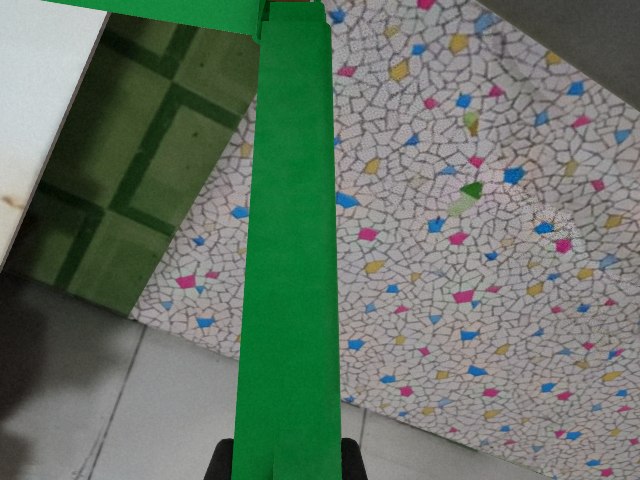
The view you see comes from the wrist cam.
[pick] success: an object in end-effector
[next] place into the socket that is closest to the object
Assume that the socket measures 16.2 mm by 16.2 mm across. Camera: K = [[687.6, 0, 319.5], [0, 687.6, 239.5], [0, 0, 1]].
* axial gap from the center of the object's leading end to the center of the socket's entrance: 3 mm
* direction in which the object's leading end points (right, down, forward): [-0.01, -0.81, 0.58]
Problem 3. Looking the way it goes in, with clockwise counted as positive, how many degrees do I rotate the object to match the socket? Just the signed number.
+8
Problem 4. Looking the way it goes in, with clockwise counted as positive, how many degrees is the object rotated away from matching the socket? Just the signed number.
-8
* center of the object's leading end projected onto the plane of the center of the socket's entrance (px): [298, 20]
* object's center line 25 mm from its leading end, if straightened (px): [291, 62]
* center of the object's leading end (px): [298, 24]
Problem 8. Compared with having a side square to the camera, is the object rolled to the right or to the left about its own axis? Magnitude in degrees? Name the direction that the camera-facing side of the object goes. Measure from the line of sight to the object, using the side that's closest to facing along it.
2° left
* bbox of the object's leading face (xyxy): [270, 1, 324, 45]
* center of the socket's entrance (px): [285, 18]
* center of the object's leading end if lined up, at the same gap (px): [284, 23]
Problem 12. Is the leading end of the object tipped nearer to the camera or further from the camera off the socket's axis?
nearer
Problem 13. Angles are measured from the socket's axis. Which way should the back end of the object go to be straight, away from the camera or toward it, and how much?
Toward the camera, 13 degrees.
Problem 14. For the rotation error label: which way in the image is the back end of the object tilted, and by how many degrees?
Right, 6°
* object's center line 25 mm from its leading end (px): [297, 82]
